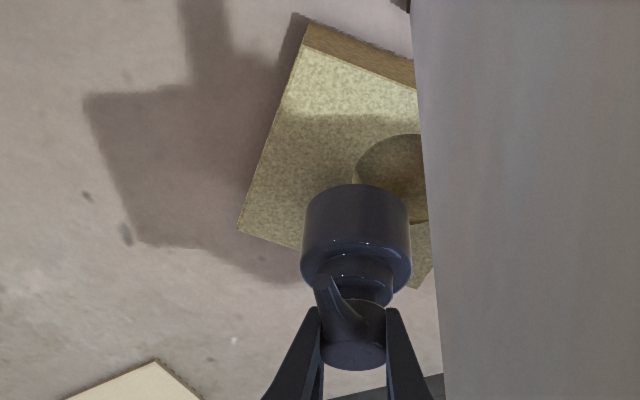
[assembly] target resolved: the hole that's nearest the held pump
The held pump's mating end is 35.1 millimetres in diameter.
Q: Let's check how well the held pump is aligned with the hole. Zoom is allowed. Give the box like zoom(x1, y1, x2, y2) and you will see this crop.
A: zoom(200, 50, 550, 400)
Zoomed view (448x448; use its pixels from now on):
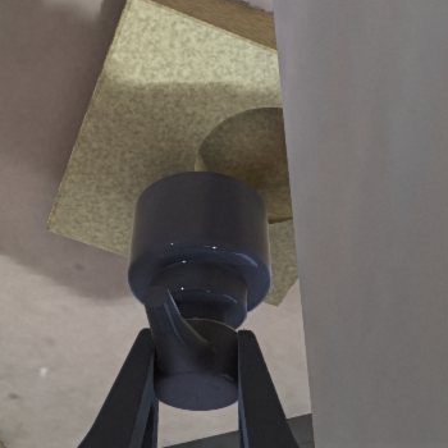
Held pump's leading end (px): [200, 217]
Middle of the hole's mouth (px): [265, 169]
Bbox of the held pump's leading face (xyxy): [134, 171, 267, 256]
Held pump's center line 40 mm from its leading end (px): [197, 354]
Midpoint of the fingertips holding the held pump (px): [197, 343]
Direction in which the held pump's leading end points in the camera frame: [0.07, -0.74, 0.67]
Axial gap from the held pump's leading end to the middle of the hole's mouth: 16 mm
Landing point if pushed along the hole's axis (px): [201, 183]

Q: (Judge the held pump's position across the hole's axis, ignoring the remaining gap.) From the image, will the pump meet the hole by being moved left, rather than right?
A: No

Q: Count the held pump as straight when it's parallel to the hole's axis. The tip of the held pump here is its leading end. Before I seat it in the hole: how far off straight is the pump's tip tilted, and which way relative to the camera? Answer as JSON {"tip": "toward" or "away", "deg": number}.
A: {"tip": "toward", "deg": 12}

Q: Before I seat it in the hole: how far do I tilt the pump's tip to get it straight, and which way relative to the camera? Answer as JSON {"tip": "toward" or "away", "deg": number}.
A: {"tip": "away", "deg": 12}

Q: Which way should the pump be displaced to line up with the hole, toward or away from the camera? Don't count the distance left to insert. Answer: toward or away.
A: toward

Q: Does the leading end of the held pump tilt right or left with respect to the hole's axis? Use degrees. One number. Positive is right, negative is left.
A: 1

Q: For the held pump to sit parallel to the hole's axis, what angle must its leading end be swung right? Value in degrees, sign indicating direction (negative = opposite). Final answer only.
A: -1
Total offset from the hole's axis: 18 mm
